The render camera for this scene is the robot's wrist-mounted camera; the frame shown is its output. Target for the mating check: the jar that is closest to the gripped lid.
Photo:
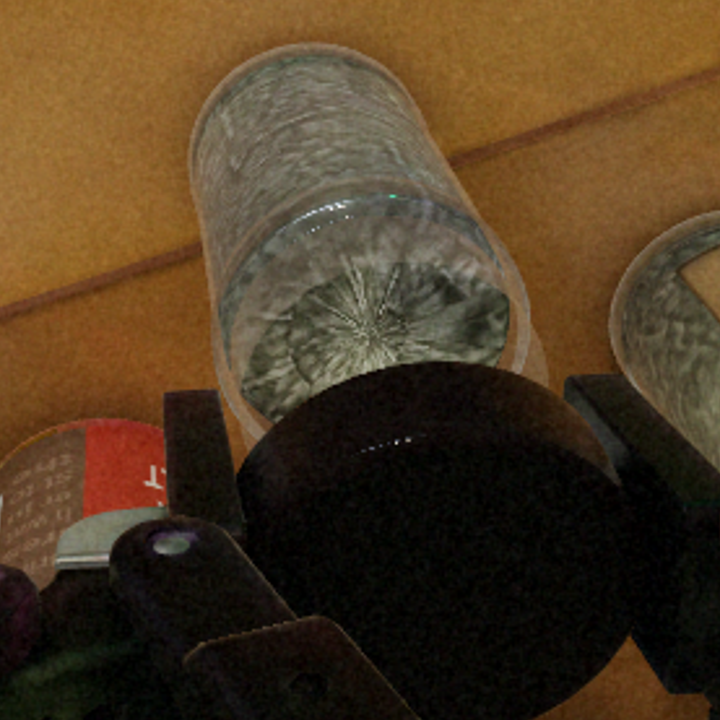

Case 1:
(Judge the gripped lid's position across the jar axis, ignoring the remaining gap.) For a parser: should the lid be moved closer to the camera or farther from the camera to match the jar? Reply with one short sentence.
It should be moved closer to the camera.
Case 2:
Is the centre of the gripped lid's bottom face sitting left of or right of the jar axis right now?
left
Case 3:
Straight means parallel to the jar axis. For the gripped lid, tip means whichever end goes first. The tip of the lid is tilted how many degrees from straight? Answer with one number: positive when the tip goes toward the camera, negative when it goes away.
+4°
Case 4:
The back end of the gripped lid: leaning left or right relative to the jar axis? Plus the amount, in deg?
1° left
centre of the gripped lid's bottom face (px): (417, 522)
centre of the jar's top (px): (373, 346)
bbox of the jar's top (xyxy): [217, 201, 530, 478]
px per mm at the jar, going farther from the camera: 6.3
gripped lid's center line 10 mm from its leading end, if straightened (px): (436, 579)
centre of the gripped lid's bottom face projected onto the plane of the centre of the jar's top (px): (364, 365)
